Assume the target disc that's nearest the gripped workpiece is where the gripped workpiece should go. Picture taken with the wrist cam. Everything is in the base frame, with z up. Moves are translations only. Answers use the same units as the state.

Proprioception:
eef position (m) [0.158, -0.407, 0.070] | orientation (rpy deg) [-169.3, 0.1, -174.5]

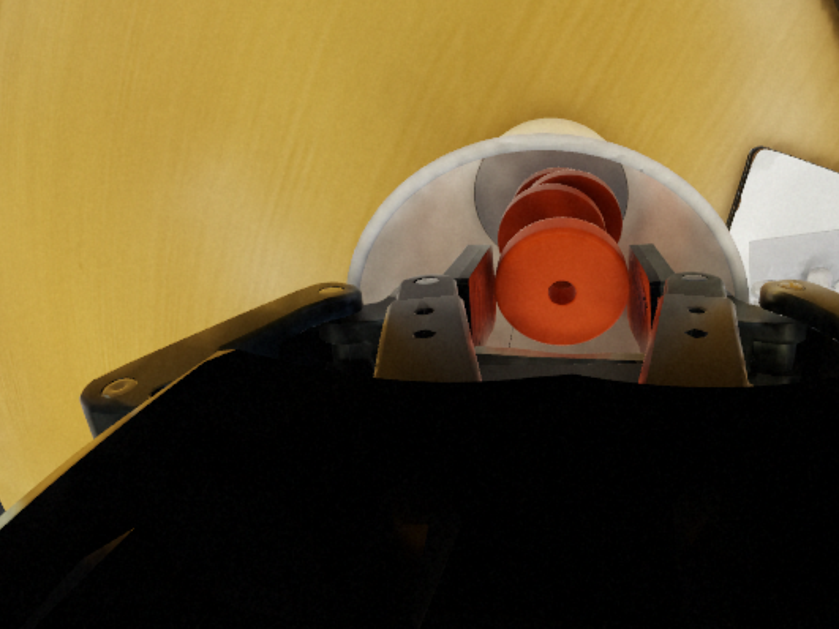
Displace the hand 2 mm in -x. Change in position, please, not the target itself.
[-0.002, 0.000, 0.000]
